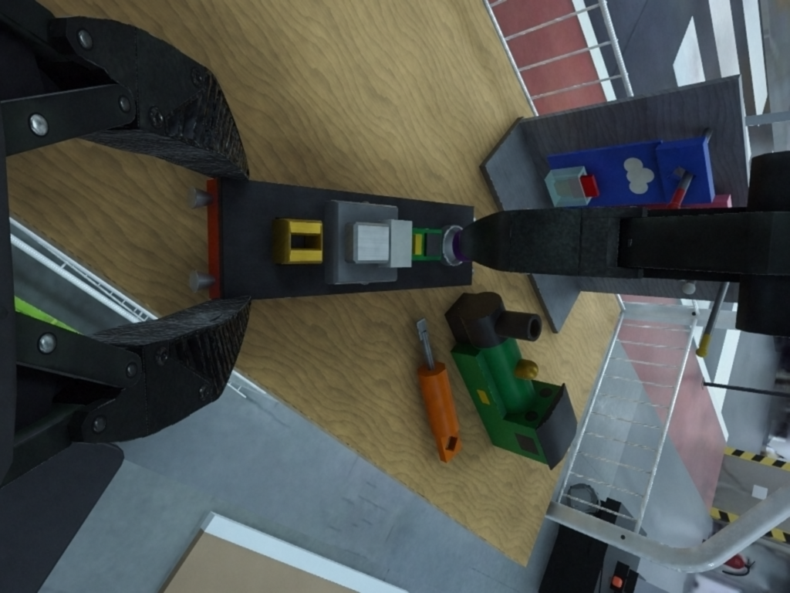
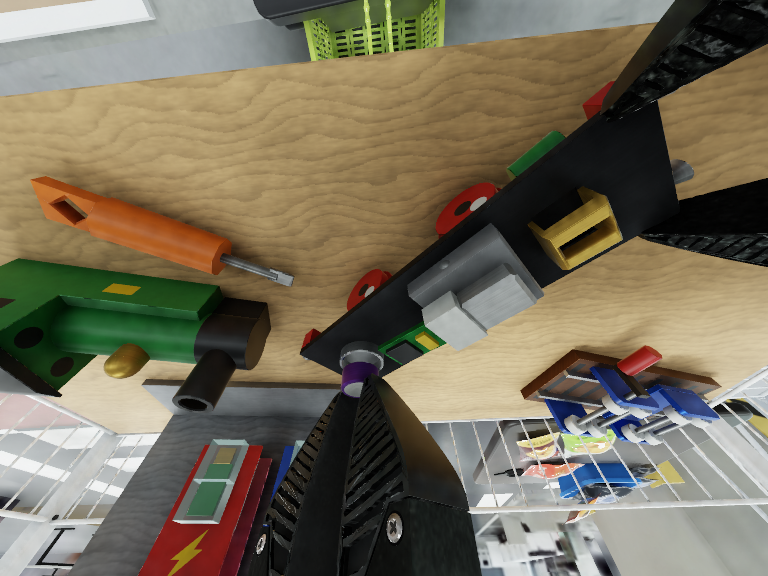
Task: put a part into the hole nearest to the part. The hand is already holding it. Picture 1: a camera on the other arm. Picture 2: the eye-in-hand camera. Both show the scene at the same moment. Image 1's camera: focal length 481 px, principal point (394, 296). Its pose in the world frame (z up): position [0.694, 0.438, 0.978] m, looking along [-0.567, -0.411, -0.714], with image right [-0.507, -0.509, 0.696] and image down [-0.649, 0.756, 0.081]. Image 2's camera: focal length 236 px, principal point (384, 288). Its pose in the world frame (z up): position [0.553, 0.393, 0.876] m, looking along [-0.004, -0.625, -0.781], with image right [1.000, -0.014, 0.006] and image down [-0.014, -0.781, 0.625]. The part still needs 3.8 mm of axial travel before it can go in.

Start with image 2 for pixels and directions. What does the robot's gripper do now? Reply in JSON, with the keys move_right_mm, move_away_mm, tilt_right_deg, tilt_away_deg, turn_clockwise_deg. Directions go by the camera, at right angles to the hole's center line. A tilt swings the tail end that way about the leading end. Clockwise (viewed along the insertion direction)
{"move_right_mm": 0.2, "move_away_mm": -0.2, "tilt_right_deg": -2, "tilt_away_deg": -2, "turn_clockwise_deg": 0}
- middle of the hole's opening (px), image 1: (455, 245)
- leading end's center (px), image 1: (461, 245)
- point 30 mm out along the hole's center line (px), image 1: (500, 245)
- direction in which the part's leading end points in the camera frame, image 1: [-0.70, -0.04, 0.71]
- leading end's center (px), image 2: (360, 370)
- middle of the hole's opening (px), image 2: (361, 363)
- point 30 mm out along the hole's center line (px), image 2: (356, 426)
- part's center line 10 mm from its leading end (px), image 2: (359, 390)
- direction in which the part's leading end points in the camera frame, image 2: [-0.03, -0.65, 0.76]
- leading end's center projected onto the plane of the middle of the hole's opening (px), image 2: (361, 364)
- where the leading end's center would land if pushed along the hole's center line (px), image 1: (456, 245)
